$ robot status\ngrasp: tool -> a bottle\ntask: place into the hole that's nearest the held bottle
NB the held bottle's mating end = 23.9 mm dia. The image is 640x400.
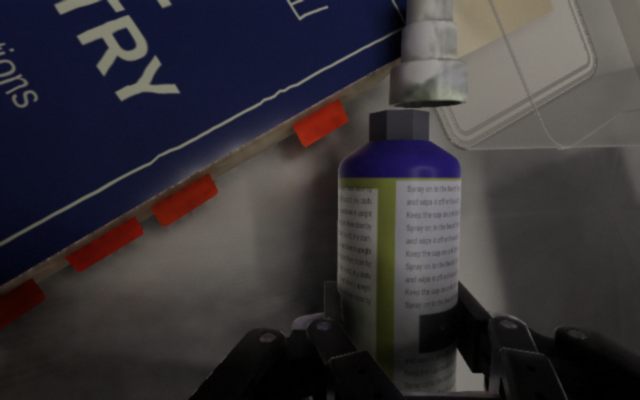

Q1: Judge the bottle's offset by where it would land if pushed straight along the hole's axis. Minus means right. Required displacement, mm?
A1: -11.5 mm
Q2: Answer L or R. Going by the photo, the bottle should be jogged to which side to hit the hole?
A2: R
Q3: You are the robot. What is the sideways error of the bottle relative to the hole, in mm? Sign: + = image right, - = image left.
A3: -11.5 mm
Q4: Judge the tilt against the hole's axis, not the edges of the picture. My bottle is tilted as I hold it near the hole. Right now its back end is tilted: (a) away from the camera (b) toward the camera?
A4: b
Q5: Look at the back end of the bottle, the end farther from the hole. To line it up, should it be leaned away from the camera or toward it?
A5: Away
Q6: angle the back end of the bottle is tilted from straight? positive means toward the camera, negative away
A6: +6°
